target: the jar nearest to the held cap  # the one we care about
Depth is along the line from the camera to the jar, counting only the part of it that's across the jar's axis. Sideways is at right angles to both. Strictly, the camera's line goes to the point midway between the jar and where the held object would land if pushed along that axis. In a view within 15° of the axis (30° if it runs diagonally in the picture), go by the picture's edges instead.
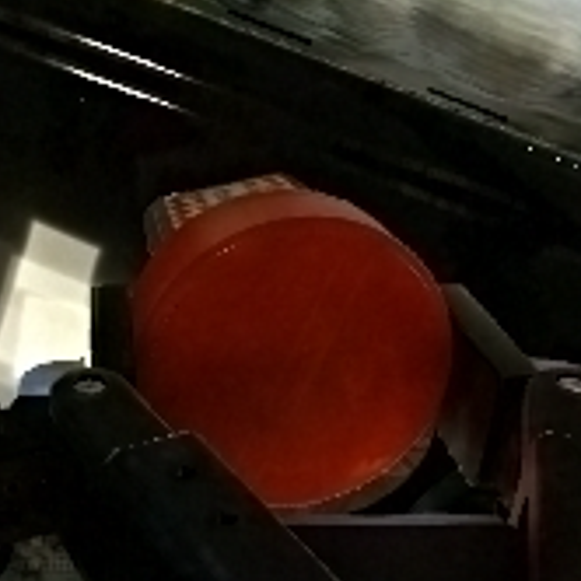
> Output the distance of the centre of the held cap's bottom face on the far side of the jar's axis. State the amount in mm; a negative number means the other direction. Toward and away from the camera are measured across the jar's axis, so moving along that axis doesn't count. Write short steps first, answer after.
Leading end at (269, 330), jar at (320, 416)
Gap along the axis ≈ 8.2 mm
Pushed straight on, it lands at (262, 318)
Its miss has a component of 113.9 px nearer to the camera
Scale that way ≈ 4.42 px/mm
Offset = 113.9 / 4.42 = 25.8 mm
=> -25.8

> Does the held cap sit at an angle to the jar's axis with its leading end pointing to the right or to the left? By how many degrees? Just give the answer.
0°
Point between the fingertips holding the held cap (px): (267, 324)
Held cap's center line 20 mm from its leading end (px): (294, 373)
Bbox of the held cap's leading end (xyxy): [125, 188, 413, 454]
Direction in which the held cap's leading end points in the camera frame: [-0.04, -0.42, 0.91]
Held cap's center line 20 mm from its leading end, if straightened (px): (289, 366)
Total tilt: 5°
